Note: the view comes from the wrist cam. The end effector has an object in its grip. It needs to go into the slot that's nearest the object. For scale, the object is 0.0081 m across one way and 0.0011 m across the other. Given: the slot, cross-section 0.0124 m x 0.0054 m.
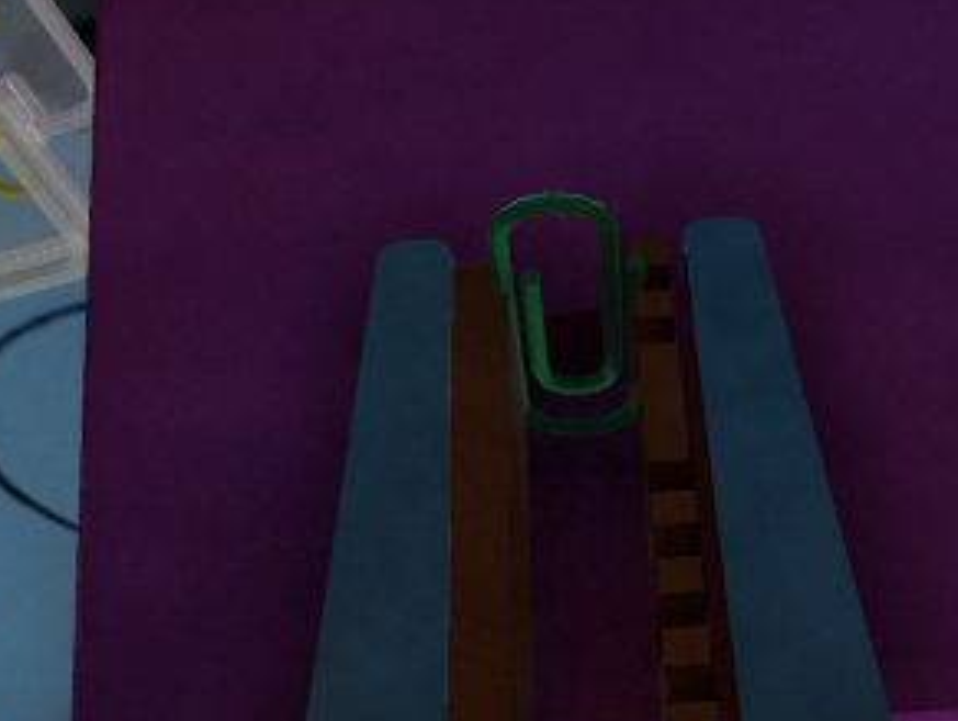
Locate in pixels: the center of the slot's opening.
(536, 353)
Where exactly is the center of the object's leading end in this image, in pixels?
(581, 431)
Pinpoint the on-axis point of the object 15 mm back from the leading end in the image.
(573, 325)
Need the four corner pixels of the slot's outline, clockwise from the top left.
(438, 324), (629, 307), (636, 383), (442, 399)
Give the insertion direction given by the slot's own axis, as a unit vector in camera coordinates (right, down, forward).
[0.10, 0.43, 0.90]
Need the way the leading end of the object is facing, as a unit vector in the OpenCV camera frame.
[0.09, 0.44, 0.89]
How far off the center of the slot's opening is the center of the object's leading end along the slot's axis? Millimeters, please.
1.4 mm
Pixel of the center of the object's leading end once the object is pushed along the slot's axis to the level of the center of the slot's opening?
(582, 439)
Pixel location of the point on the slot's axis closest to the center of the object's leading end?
(535, 344)
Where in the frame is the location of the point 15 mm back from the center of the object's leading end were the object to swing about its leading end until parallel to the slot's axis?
(571, 328)
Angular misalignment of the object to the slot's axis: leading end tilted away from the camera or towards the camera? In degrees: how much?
1 deg towards
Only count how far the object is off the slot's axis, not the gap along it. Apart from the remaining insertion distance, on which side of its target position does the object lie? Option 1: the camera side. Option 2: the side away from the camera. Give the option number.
1
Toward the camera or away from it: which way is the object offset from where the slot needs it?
Toward
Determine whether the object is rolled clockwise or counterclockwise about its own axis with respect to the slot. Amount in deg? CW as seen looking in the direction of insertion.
2 deg clockwise
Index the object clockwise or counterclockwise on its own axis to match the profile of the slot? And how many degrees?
2 deg counterclockwise
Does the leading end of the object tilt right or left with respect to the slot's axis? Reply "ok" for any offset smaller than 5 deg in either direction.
ok
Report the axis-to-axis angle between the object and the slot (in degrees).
1
